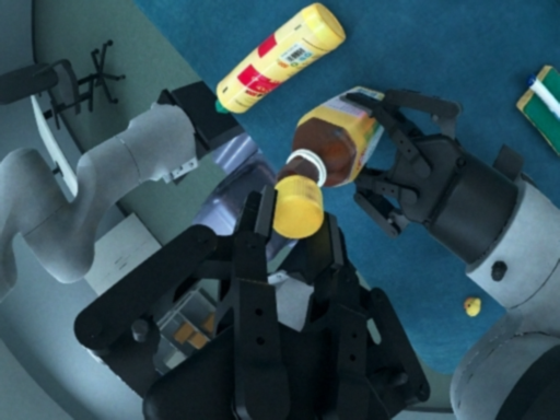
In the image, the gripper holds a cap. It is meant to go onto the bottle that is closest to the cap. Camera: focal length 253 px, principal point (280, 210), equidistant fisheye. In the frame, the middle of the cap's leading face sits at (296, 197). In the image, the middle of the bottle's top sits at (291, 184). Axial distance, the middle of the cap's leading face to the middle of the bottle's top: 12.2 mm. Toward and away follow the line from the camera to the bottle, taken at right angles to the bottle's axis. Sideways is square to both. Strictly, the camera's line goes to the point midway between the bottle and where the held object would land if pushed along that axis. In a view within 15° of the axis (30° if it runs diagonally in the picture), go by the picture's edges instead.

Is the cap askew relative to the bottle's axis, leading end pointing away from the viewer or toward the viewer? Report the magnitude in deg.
Away, 16.2°
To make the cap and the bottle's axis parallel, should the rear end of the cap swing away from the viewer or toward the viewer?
Away
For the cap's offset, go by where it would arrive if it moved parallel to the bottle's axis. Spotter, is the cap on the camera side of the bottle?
Yes
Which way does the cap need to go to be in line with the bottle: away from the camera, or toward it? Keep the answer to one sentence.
It needs to go away from the camera.
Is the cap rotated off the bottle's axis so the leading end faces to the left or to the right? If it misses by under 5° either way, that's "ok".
Left
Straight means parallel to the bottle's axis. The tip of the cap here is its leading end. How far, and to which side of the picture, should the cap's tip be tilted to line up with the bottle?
21.4° to the right
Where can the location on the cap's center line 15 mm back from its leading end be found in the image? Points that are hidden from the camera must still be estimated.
(295, 214)
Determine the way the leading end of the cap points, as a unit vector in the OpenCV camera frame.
[0.07, -0.63, 0.78]
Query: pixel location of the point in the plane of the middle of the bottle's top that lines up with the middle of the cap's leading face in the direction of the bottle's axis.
(305, 186)
